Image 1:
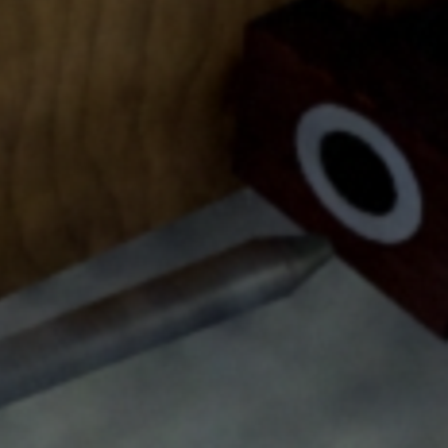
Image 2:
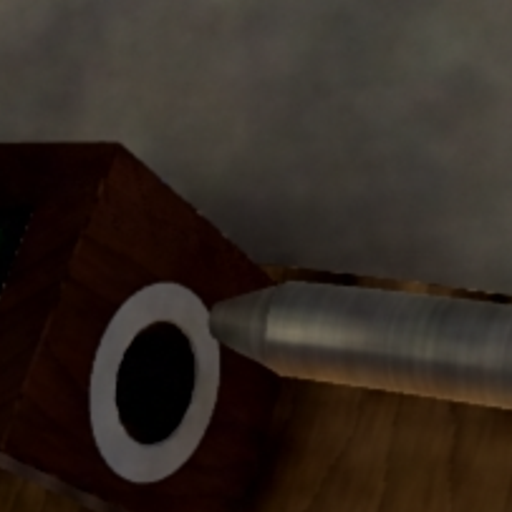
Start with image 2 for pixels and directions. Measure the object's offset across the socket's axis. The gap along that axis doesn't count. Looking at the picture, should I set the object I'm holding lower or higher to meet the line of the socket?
lower
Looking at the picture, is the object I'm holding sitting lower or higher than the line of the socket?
higher
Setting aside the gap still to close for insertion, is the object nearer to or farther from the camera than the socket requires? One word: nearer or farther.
nearer
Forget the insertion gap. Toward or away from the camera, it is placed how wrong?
Too much toward the camera
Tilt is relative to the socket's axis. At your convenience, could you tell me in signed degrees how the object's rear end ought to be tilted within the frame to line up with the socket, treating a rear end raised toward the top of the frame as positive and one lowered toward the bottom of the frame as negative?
-2°
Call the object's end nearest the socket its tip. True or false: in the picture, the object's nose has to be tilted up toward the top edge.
True
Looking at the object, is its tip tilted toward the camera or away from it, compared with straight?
toward
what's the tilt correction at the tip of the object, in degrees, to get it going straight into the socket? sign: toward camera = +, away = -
-6°
